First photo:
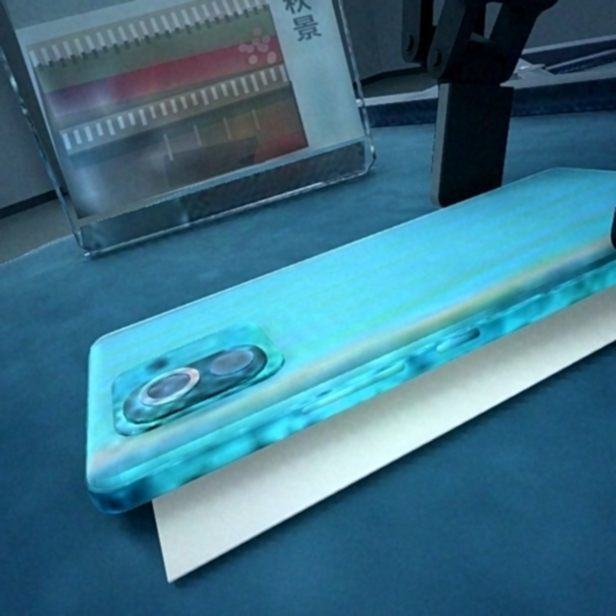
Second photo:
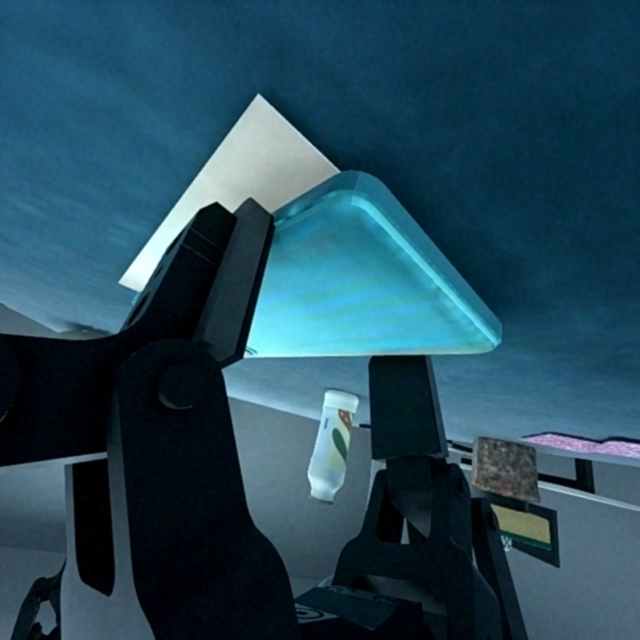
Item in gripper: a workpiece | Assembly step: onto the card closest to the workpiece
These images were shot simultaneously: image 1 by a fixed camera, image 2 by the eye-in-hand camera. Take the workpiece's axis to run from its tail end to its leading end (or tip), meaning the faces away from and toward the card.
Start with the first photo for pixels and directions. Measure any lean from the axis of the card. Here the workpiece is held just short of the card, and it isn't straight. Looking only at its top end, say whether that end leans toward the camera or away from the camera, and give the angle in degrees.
Away from the camera, 3°

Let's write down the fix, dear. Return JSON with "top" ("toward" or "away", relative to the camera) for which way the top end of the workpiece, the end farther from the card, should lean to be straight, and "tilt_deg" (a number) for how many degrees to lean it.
{"top": "toward", "tilt_deg": 3}

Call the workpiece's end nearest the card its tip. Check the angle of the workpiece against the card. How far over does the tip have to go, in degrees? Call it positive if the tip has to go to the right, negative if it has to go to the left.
-2°

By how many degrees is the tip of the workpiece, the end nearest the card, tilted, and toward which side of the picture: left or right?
2° to the right

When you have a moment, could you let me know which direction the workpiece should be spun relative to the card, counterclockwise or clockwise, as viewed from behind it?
Counterclockwise
